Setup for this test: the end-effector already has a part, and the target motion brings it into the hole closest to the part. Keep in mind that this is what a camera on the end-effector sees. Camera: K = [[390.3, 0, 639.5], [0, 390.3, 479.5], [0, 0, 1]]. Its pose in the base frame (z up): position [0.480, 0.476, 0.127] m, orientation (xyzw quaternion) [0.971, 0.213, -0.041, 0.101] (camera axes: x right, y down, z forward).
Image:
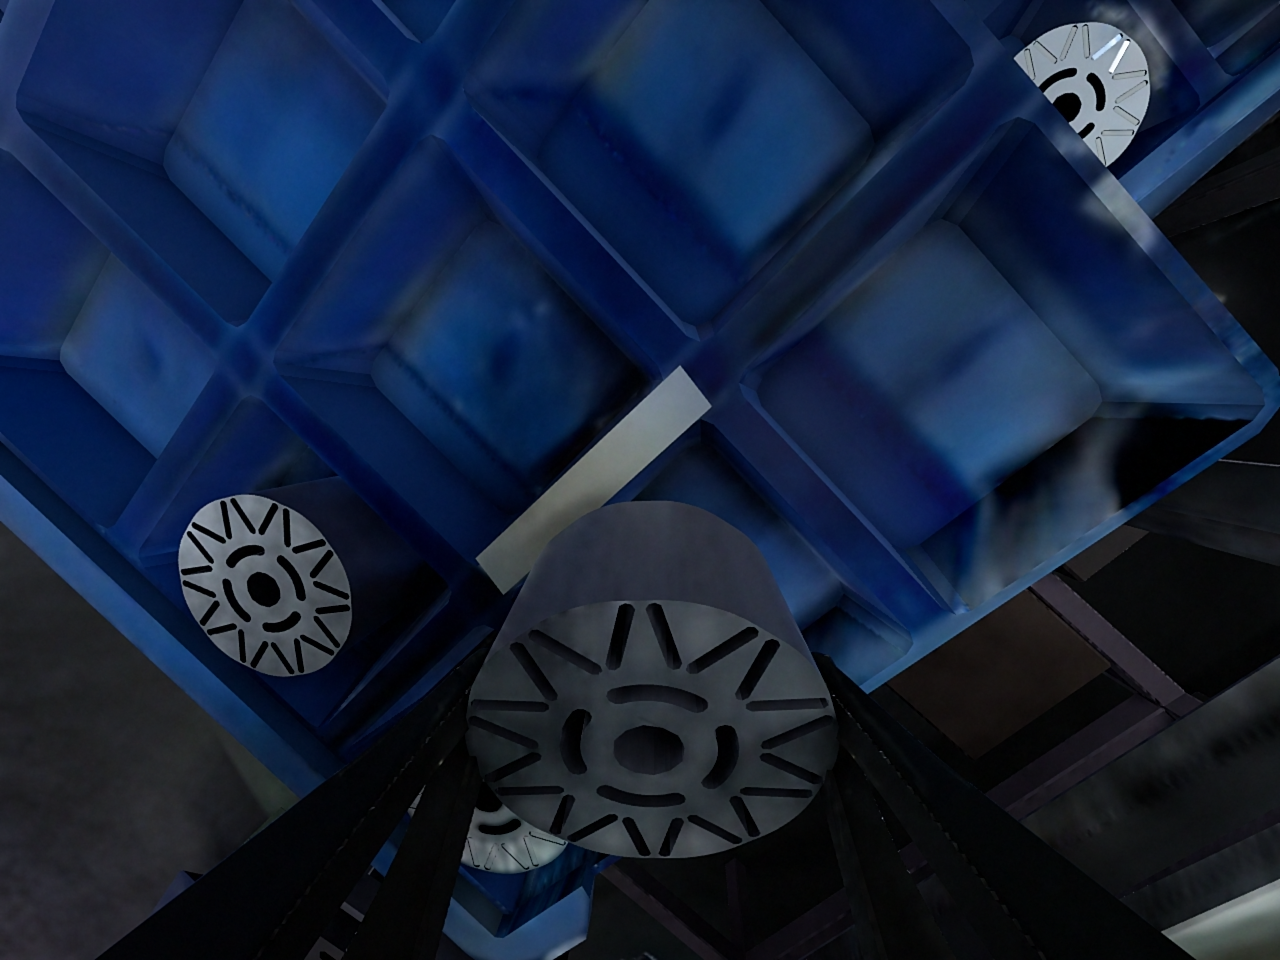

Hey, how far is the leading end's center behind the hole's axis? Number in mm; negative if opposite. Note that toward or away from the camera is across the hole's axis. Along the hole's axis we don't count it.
-13.5

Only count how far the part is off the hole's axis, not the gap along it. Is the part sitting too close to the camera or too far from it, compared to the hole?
Too close

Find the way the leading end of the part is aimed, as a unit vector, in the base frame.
[-0.15, 0.14, -0.98]

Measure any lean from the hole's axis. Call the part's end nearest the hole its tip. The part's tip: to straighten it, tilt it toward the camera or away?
Away, by 10.6°.

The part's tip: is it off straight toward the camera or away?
Toward, by 10.6°.

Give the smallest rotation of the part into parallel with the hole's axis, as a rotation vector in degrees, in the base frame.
[-8, -9, 0]

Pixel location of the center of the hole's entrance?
(700, 620)

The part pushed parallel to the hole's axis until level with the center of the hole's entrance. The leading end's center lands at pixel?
(656, 580)

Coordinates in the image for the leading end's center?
(650, 613)

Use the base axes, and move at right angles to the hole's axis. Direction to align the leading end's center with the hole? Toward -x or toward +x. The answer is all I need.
+x

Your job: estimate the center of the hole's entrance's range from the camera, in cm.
15.0 cm

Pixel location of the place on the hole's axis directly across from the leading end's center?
(703, 660)

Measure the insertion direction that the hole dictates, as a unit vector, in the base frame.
[0.00, 0.00, -1.00]

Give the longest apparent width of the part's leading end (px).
251 px

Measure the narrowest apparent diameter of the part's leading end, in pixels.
202 px

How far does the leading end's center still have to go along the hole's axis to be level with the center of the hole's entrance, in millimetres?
22.8 mm

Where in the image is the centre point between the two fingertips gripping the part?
(649, 668)

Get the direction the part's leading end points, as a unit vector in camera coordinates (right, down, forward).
[0.03, -0.36, 0.93]

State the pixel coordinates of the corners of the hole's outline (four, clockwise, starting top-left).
(503, 598), (700, 410), (922, 643), (701, 794)

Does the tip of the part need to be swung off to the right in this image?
Yes.
